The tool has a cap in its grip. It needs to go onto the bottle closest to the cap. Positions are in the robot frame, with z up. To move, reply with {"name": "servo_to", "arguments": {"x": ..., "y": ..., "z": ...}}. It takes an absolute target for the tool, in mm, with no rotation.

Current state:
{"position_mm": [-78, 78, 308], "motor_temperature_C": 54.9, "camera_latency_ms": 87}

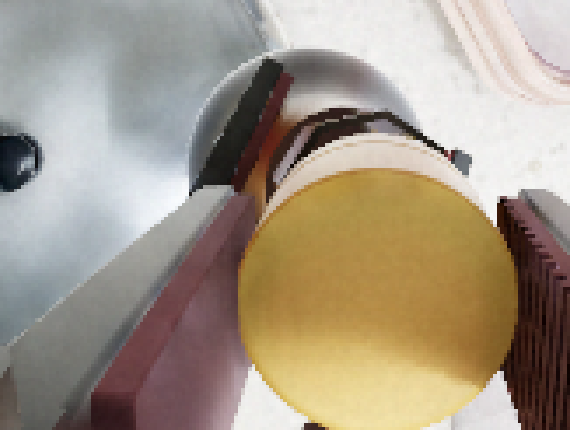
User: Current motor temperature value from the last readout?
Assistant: 54.9 C

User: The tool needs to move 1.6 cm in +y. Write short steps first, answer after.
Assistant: Now at [-78, 78, 308]
Move by [0, 16, 0]
x: -78 + 0 = -78
y: 78 + 16 = 94
z: 308 + 0 = 308
Answer: {"name": "servo_to", "arguments": {"x": -78, "y": 94, "z": 308}}
